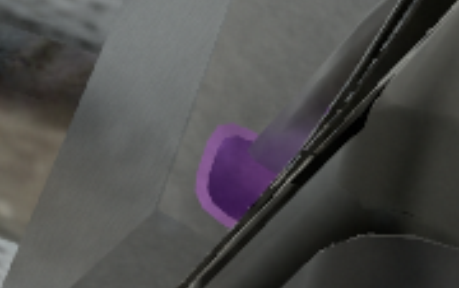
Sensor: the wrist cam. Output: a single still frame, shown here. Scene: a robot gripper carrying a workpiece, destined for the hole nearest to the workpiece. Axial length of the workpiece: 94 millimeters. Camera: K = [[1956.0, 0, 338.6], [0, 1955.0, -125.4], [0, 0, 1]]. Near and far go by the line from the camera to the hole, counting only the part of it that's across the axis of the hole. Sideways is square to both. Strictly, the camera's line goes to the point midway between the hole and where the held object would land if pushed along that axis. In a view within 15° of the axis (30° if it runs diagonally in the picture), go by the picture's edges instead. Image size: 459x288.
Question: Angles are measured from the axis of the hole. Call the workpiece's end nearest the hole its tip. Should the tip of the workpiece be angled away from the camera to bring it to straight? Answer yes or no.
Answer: no
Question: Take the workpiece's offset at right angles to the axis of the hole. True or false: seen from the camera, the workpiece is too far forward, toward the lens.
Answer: False
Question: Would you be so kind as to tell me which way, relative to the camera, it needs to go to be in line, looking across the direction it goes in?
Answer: Toward the camera
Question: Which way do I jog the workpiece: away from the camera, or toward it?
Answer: toward
